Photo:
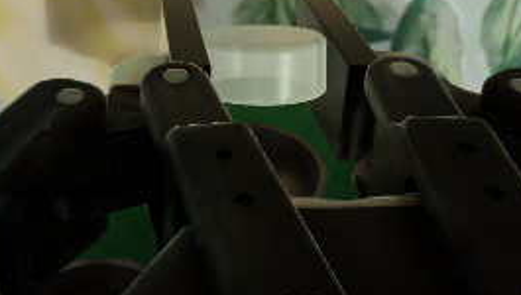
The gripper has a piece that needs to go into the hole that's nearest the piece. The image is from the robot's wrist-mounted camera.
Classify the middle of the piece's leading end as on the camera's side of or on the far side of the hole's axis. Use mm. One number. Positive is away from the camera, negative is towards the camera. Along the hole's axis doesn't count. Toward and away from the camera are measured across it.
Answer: -3.0
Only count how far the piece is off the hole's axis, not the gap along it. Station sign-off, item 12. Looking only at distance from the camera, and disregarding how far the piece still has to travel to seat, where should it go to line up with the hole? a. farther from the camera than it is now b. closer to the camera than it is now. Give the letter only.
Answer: a
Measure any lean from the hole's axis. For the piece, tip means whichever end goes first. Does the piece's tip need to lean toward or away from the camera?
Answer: It needs to lean away from the camera.
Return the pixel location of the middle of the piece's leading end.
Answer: (259, 89)
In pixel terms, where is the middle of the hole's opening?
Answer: (251, 166)
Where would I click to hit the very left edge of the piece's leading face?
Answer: (194, 88)
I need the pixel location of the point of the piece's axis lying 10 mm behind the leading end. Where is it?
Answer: (259, 43)
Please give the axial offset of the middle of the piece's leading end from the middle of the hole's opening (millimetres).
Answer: 23.3 mm
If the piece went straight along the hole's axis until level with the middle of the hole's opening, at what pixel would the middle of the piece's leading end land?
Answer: (253, 175)
